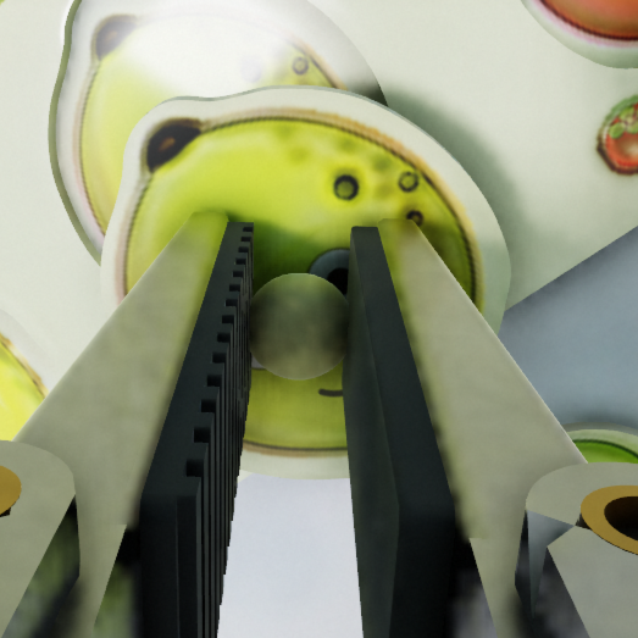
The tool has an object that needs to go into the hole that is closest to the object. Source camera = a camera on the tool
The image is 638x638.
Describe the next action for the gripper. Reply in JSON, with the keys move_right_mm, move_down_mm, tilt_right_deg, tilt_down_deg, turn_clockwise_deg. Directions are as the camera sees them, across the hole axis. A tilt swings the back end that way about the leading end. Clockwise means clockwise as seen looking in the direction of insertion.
{"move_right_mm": -15.4, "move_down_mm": -14.2, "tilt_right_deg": -6, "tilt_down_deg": -5, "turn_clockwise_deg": 0}
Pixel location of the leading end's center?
[301, 294]
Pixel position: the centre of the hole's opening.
[215, 155]
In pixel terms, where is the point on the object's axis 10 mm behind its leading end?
[300, 323]
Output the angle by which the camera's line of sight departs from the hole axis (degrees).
13
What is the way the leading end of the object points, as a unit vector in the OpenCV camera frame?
[0.02, -0.44, 0.90]
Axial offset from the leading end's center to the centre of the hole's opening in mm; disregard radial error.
Hard to tell from nearly end-on: roughly 15 to 30 mm. A look from the side would help.
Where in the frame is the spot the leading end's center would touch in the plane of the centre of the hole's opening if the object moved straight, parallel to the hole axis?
[319, 254]
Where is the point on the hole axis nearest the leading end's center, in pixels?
[177, 177]
